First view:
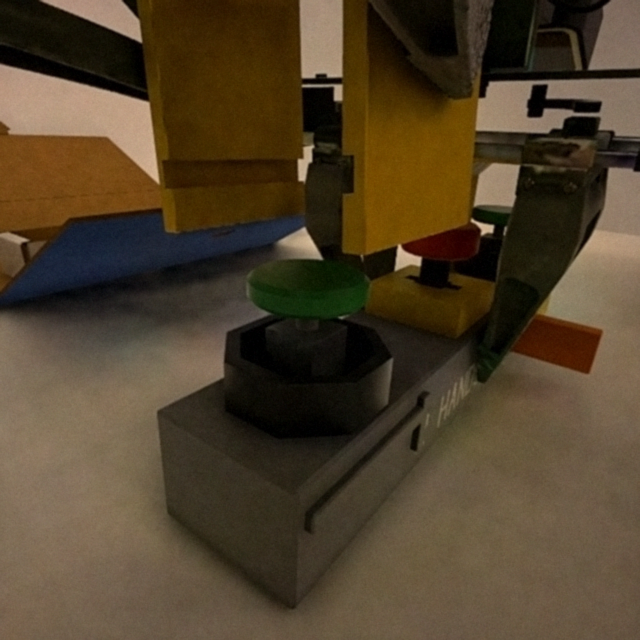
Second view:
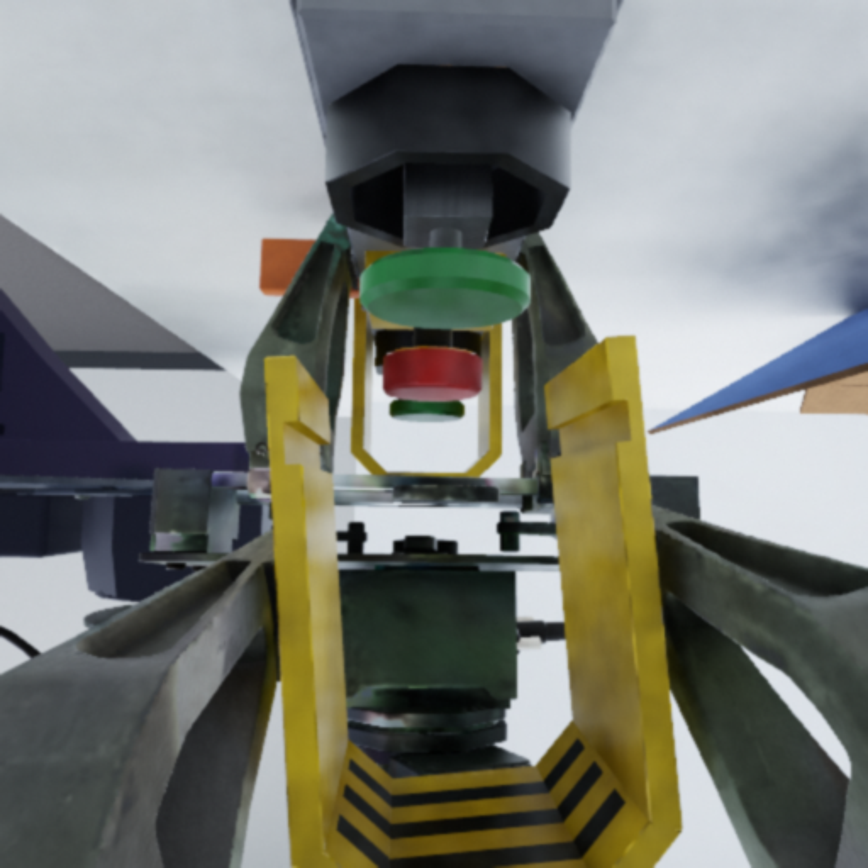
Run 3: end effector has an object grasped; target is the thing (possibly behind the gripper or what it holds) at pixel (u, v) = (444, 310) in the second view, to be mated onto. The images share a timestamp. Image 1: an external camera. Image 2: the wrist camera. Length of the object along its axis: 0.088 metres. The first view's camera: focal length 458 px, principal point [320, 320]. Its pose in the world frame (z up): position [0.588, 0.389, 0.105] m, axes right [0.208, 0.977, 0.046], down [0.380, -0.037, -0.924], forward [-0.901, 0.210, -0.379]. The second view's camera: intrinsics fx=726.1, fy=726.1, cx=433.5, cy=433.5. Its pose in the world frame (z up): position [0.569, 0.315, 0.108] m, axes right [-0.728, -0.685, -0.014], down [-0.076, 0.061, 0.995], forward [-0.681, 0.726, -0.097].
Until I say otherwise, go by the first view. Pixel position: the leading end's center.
[318, 228]

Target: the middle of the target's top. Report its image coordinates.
[309, 273]

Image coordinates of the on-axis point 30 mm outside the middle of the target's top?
[314, 149]

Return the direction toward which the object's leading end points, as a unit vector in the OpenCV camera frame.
[0.02, 0.95, 0.32]

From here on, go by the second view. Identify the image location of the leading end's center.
[443, 372]

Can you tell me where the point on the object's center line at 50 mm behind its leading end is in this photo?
[462, 638]

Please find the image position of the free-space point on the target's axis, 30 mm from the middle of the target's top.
[442, 469]

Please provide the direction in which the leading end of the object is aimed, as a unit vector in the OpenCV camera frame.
[-0.07, -0.99, 0.08]

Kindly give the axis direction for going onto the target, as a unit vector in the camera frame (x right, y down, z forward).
[0.01, -1.00, 0.10]

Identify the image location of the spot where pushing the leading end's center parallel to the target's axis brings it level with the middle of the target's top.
[444, 315]

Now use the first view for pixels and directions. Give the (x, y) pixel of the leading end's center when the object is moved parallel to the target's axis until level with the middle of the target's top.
[316, 270]

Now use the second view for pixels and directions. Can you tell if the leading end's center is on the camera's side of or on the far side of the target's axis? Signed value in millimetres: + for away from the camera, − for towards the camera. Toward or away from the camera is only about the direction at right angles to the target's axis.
3.2

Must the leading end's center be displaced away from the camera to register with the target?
No

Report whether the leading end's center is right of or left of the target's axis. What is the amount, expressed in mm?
Left, 0.1 mm

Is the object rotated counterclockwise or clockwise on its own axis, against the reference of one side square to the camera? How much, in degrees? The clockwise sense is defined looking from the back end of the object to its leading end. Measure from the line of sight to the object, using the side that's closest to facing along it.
Clockwise, 4 deg

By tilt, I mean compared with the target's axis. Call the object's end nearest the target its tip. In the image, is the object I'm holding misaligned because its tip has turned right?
No

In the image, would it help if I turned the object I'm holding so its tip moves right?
Yes
